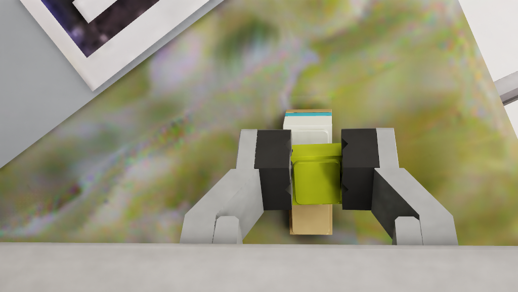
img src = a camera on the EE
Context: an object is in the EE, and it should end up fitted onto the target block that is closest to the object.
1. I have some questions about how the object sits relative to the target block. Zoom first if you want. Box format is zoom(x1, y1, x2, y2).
zoom(250, 60, 400, 210)
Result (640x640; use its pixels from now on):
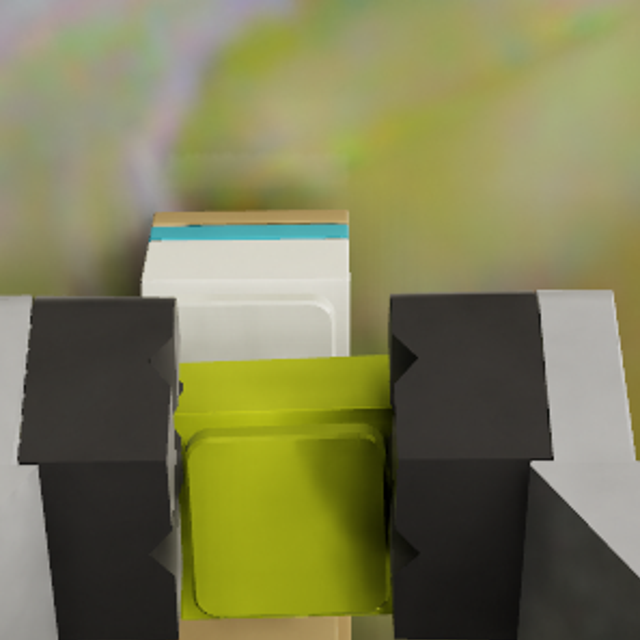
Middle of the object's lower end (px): (288, 459)
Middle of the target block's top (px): (246, 435)
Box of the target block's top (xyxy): [152, 300, 337, 564]
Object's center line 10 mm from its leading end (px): (288, 518)
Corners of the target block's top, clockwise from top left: (152, 302), (335, 300), (337, 564), (161, 563)
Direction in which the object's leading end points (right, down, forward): [0.09, -0.38, 0.92]
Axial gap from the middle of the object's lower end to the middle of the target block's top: 11 mm
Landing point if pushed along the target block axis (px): (291, 401)
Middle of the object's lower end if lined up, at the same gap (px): (241, 493)
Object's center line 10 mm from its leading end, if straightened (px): (286, 517)
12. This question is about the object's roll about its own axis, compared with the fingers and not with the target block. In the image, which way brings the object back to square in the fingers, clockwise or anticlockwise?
clockwise
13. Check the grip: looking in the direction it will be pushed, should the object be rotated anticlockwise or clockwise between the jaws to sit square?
It should be rotated clockwise between the jaws.
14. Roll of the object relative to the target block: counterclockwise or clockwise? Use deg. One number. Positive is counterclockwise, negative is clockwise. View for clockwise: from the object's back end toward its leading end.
1.7
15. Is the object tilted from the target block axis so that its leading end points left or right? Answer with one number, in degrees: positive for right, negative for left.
-0.7
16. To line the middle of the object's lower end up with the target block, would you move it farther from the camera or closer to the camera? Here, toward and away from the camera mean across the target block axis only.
Farther
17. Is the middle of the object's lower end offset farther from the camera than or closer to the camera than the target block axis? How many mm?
Closer, 3 mm
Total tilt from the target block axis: 1.0°
